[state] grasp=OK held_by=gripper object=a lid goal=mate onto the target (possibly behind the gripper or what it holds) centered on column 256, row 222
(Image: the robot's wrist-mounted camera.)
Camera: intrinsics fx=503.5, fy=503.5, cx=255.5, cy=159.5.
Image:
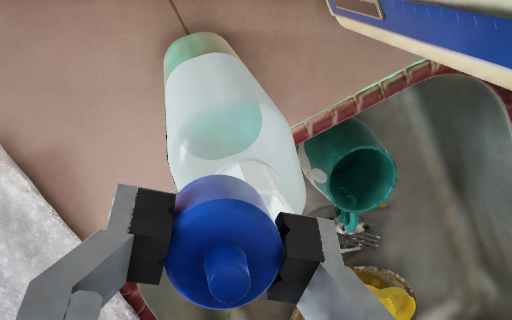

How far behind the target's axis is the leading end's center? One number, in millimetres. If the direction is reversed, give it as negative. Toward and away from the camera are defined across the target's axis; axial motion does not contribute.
-7.1
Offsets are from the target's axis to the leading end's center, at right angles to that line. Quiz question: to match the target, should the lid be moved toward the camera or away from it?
Away from it
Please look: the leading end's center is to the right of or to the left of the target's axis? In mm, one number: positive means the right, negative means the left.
-11.0
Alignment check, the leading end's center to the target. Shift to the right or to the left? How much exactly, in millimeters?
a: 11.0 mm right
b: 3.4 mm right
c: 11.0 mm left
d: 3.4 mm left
a
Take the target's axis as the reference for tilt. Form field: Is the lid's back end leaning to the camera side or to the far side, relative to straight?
The back end leans 9° to the camera side.
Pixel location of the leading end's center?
(217,222)
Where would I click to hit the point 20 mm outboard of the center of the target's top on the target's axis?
(269,259)
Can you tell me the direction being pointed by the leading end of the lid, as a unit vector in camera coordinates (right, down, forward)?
[-0.14, -0.23, 0.96]
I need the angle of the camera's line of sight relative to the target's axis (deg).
31
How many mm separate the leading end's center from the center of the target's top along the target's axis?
5.5 mm
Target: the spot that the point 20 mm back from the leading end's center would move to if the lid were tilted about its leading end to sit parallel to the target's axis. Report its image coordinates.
(226,261)
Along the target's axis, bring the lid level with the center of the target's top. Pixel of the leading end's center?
(215,213)
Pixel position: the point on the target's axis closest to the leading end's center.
(259,231)
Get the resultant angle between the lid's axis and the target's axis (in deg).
9
